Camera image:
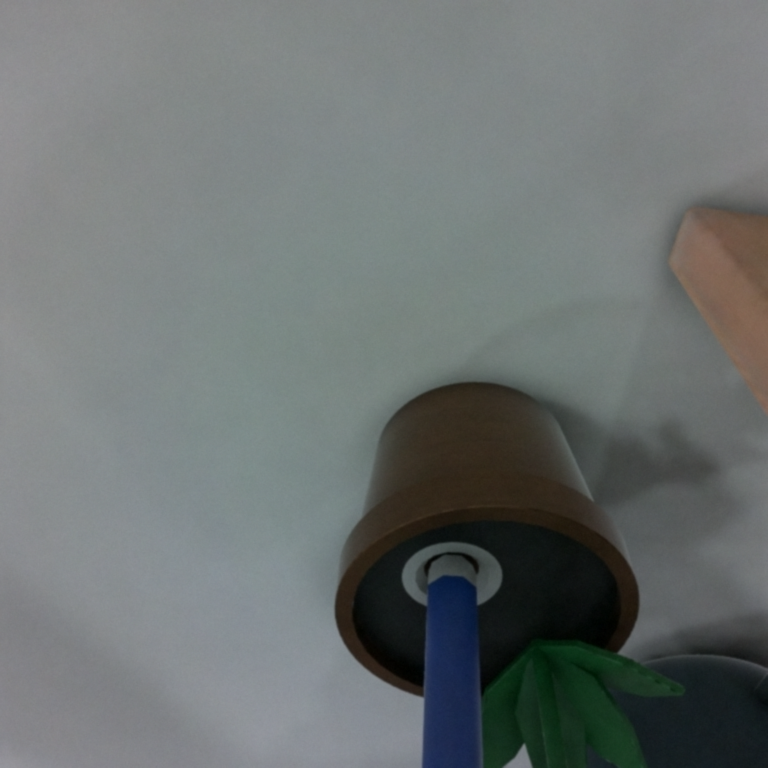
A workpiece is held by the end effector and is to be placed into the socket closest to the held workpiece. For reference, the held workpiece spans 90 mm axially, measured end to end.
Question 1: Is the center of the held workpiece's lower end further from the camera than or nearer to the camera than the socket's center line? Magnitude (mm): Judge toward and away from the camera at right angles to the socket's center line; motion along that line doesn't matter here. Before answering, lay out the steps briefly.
Leading end at (451, 568), socket at (451, 577)
Gap along the axis ≈ 1.4 mm
Pushed straight in, it lands at (451, 563)
Its miss has a component of 13.7 px nearer to the camera
Scale that way ≈ 3.14 px/mm
Offset = 13.7 / 3.14 = 4.4 mm
Final answer: Nearer, 4.4 mm

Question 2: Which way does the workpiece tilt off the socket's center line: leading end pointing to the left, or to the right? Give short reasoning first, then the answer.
Leading end at (451, 568)
30 mm back along its center line: (451, 686)
If it were straight, that would be at (458, 692)
The difference has a component of 6.6 px to the left
At about 5.43 px/mm, that's 6.6 / 5.43 = 1.2 mm
Its tail end leans asin(1.2 / 30) = 2° that way, so its leading end points to the right
Final answer: Right

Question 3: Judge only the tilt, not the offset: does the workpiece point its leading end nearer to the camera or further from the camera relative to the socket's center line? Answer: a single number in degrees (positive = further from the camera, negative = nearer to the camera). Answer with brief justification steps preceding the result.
If it were straight, the workpiece would be seen about 48° from end-on
It's seen about 45° from end-on
Its tail end leans 48 - 45 = 3° nearer to the camera, so its leading end points further from the camera
Final answer: 3
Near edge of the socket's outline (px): (450, 553)
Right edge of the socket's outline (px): (486, 576)
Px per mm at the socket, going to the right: 4.6
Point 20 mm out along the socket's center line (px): (456, 654)
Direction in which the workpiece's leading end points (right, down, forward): [0.07, -0.53, 0.85]
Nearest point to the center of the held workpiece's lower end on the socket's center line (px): (452, 582)
